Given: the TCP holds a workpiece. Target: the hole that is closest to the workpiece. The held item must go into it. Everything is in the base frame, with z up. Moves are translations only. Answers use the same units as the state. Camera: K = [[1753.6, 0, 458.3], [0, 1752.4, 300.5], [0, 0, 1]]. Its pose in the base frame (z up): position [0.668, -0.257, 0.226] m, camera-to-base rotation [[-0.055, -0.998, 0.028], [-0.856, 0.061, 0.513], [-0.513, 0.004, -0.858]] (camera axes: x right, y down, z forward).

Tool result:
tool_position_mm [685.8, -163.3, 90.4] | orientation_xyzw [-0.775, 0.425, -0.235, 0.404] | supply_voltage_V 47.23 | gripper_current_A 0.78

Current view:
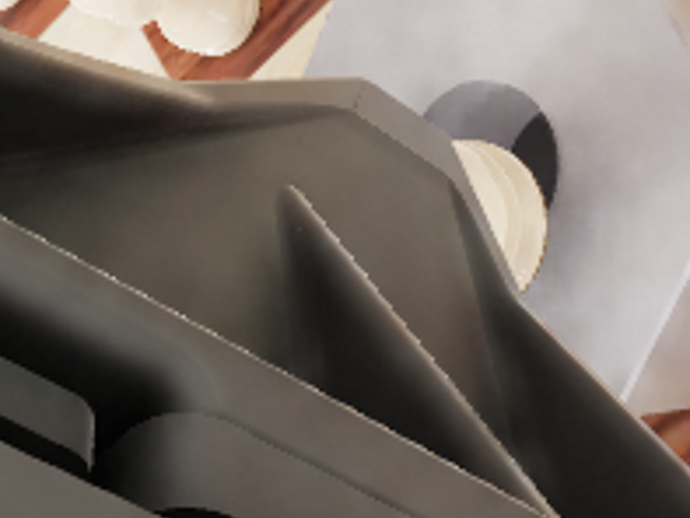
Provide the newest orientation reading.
[-0.775, 0.425, -0.235, 0.404]
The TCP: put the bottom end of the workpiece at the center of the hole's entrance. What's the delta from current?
[7.0, 2.2, -5.9]
